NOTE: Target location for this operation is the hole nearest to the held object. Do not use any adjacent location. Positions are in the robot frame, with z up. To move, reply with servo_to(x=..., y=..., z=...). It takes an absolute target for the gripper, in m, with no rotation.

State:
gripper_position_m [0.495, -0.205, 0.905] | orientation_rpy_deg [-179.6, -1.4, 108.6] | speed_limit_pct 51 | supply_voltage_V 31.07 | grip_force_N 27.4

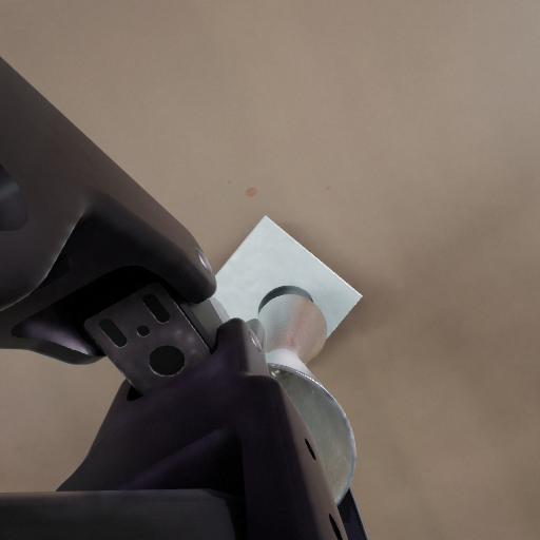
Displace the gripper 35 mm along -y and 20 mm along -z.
servo_to(x=0.495, y=-0.240, z=0.885)
